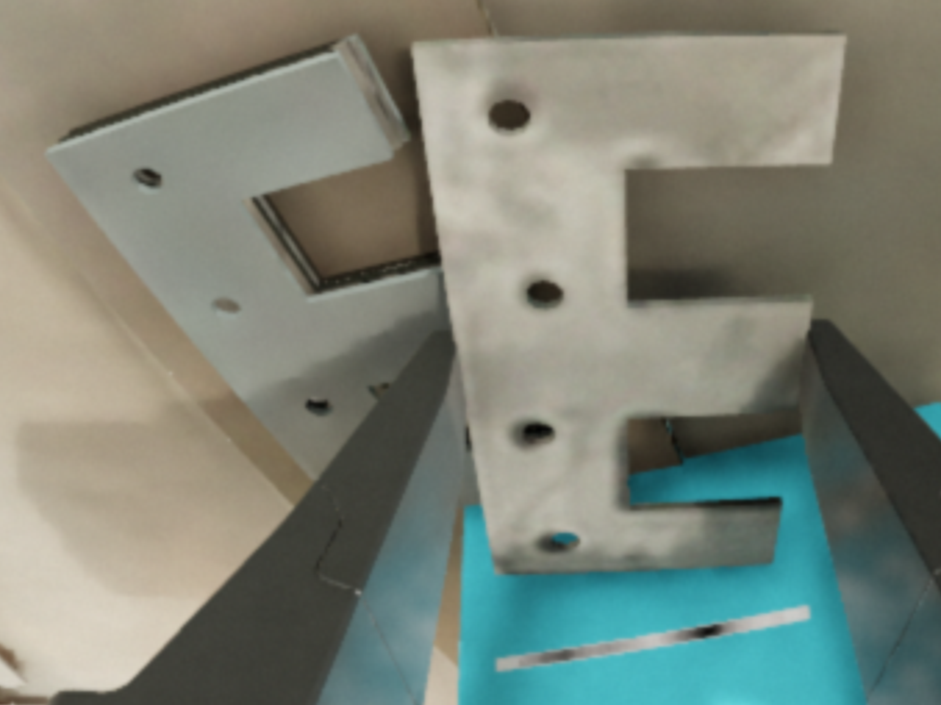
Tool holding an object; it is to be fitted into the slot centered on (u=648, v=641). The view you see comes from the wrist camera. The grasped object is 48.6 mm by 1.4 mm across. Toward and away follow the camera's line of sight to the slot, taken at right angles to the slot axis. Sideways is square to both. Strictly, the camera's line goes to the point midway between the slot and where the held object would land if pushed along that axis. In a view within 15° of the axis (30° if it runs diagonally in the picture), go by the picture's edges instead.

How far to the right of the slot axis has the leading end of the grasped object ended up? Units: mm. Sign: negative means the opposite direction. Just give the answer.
5.0
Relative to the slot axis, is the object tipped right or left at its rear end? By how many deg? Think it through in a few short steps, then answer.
Leading end at (634,568)
50 mm back along its center line: (632,367)
If it were straight, that would be at (536,405)
The difference has a component of 102.3 px right
At about 7.14 px/mm, that's 102.3 / 7.14 = 14.3 mm
Its rear end leans asin(14.3 / 50) = 17° that way, so its leading end points left
Answer: Right, 17°
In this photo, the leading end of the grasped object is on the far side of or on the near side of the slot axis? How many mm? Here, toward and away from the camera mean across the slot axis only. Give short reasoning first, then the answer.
Leading end at (634,568), slot at (648,641)
Gap along the axis ≈ 11.2 mm
Pushed straight in, it lands at (650,595)
Its miss has a component of 38.3 px to the far side
Scale that way ≈ 4.79 px/mm
Offset = 38.3 / 4.79 = 8.0 mm
Answer: Far side, 8.0 mm
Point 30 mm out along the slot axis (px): (598,567)
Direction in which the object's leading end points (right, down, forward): [0.01, 0.76, 0.65]
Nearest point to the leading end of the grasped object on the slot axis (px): (631,616)
